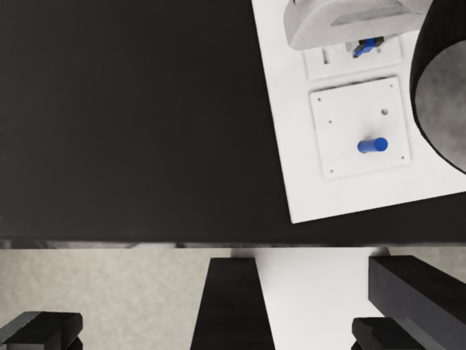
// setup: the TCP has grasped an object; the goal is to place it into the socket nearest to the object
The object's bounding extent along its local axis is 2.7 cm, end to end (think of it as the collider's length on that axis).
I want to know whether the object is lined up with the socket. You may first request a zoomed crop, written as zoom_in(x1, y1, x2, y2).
zoom_in(310, 10, 410, 110)
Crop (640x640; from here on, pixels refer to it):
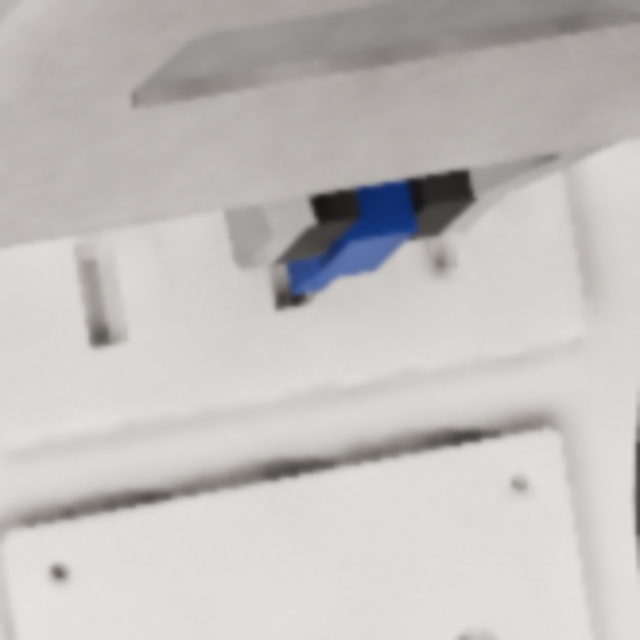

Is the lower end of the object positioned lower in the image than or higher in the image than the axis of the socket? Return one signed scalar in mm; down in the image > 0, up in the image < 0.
2

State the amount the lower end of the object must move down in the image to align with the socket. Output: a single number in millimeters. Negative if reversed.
-2

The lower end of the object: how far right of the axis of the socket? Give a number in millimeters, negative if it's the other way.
-2

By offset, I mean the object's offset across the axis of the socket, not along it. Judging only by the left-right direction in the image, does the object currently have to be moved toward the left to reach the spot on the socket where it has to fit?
No

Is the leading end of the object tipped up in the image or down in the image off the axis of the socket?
down

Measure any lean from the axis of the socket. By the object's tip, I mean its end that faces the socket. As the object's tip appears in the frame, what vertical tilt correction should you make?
Tip tilted up

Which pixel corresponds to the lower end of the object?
[305, 248]

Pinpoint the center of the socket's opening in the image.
[294, 256]

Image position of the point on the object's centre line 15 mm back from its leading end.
[342, 209]

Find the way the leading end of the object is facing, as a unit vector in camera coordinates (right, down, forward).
[-0.01, 0.02, 1.00]

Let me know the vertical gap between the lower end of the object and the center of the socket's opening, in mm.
10

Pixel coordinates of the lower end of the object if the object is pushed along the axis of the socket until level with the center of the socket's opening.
[282, 268]

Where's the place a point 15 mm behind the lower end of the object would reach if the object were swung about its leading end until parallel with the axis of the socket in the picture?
[342, 215]

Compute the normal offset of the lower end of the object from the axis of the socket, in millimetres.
3
